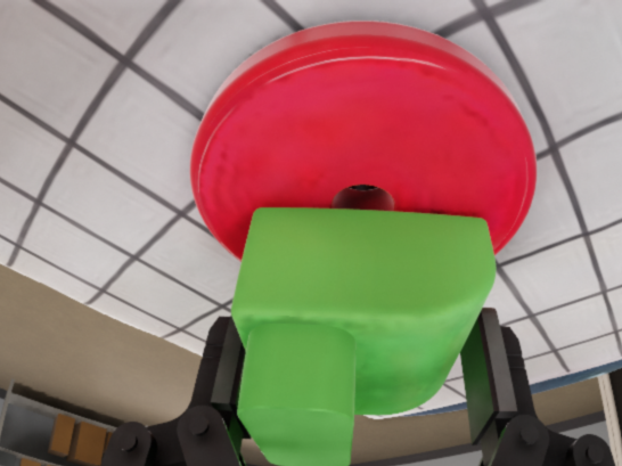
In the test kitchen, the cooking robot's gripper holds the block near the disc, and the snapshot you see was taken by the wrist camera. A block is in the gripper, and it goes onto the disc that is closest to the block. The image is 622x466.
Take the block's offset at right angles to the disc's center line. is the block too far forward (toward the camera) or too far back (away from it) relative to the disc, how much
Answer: too far back, 30.2 mm
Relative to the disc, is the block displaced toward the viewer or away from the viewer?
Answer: Away from the viewer
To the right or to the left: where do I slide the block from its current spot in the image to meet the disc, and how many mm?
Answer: To the left, 0.9 mm
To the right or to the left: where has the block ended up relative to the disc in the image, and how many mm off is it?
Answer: To the right, 0.9 mm
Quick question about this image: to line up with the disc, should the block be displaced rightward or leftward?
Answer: It should be displaced leftward.
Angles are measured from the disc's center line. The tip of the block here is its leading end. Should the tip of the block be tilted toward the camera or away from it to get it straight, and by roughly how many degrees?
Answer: Toward the camera, 2°
